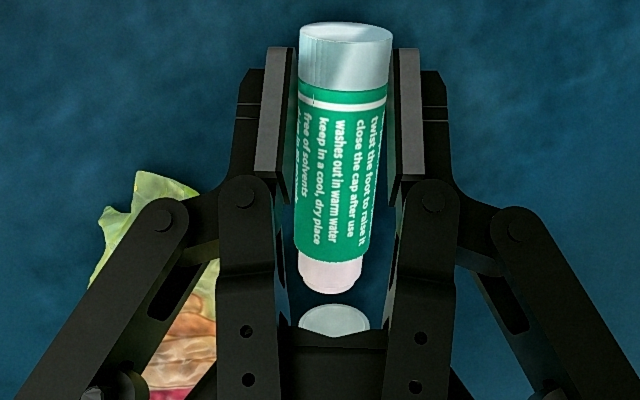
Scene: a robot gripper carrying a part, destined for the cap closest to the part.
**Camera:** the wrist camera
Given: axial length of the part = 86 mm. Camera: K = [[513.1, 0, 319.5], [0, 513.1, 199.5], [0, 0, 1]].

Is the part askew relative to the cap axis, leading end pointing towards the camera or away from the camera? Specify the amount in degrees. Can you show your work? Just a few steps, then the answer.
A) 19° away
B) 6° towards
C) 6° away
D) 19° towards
If it were straight, the part would be seen about 57° from end-on
It's seen about 51° from end-on
Its rear end leans 57 - 51 = 6° towards the camera, so its leading end points away from the camera
Answer: C
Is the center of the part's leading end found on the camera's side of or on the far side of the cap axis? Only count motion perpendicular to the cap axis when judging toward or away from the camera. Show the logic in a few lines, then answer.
Leading end at (329, 277), cap at (333, 324)
Gap along the axis ≈ 19.2 mm
Pushed straight in, it lands at (329, 320)
Its miss has a component of 4.0 px away from the camera
Scale that way ≈ 1.69 px/mm
Offset = 4.0 / 1.69 = 2.4 mm
Answer: far side
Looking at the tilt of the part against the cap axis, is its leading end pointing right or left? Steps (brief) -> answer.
Leading end at (329, 277)
50 mm back along its center line: (337, 150)
If it were straight, that would be at (326, 144)
The difference has a component of 11.6 px right
At about 3.18 px/mm, that's 11.6 / 3.18 = 3.6 mm
Its rear end leans asin(3.6 / 50) = 4° that way, so its leading end points left
Answer: left
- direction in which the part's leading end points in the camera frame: [-0.05, 0.86, 0.50]
